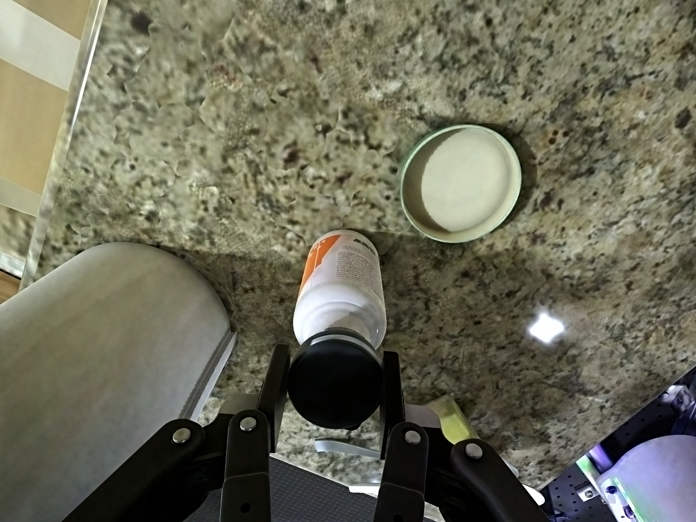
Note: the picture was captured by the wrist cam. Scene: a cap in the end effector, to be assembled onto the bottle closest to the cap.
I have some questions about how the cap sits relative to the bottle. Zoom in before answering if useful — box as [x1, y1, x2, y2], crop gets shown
[260, 260, 430, 430]
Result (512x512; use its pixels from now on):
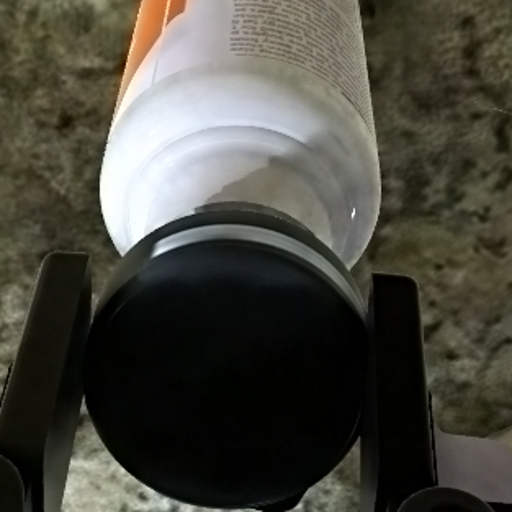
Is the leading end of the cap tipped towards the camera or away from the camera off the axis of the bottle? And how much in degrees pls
12 degrees away
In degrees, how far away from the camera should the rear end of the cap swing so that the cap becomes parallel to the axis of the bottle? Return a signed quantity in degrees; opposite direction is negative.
12
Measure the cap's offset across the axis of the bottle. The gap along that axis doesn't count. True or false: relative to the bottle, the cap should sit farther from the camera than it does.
True
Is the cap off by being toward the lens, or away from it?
Toward the lens, 3.6 mm.
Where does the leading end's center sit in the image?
[231, 334]
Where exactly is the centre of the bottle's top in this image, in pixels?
[235, 282]
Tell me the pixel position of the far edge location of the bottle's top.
[230, 359]
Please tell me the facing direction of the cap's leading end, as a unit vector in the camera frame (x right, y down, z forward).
[0.01, -0.24, 0.97]
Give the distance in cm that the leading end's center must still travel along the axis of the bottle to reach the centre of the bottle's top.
1.64 cm
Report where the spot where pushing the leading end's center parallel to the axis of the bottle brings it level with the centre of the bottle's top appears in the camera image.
[235, 264]
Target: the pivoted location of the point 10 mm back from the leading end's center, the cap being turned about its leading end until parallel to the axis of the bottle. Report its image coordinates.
[228, 384]
